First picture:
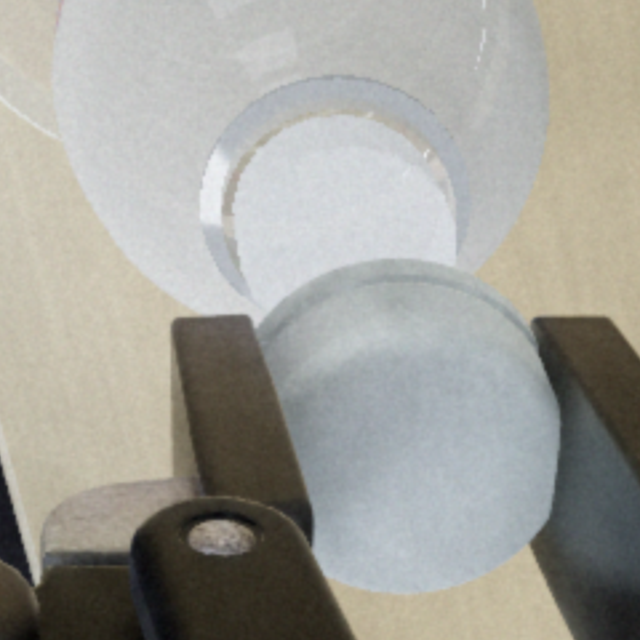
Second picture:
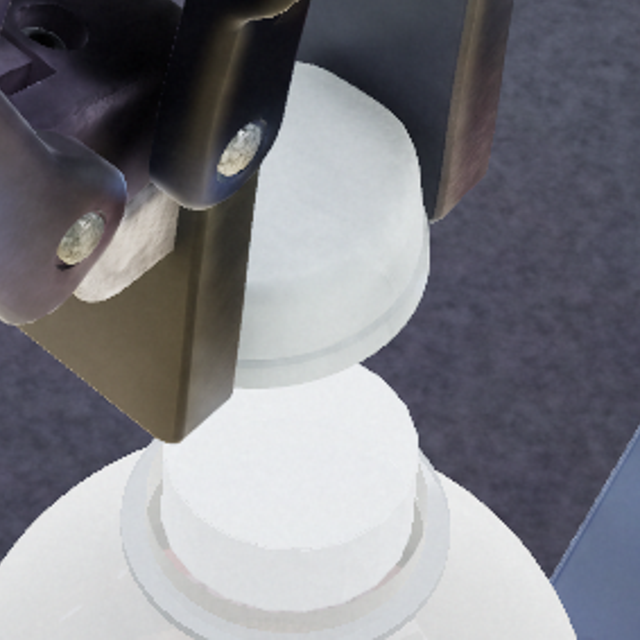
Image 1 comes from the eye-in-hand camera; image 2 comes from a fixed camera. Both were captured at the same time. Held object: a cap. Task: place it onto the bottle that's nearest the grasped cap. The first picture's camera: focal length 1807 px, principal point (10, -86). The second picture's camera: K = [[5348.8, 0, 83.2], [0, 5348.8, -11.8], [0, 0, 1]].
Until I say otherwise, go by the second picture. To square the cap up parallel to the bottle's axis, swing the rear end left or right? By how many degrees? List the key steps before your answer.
Leading end at (261, 262)
10 mm back along its center line: (256, 182)
If it were straight, that would be at (266, 185)
The difference has a component of 10.6 px left
At about 12.13 px/mm, that's 10.6 / 12.13 = 0.9 mm
Its rear end leans asin(0.9 / 10) = 5° that way, so its leading end points right
Answer: 5° right
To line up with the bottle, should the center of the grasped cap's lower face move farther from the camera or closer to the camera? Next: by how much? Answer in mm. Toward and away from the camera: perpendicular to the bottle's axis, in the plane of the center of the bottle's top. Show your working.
The second picture: leading end at (261, 262), bottle at (290, 445)
The first picture: leading end at (388, 392), bottle at (347, 248)
Let g be the gap along the axis, d the offset away from the second picture's camera, and s the offset to the right in the second picture
s ≈ -3.5 mm
In the second picture it looks 15.1 mm out along the axis: 0.61 g + 0.79 d = 15.1
In the first picture it looks -0.3 mm across the axis (right is positive): -0.93 d - 0.37 s = -0.3
Solving: g = 22.5 mm, d = 1.7 mm
Answer: 1.7 mm closer
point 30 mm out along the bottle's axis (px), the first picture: (392, 396)
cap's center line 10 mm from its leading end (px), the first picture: (408, 460)
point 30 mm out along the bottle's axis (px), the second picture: (306, 224)
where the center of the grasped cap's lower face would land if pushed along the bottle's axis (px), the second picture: (251, 427)
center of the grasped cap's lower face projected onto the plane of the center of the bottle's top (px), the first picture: (355, 282)
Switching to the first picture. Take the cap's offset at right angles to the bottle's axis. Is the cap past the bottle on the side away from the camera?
Yes
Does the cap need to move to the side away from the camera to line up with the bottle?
No
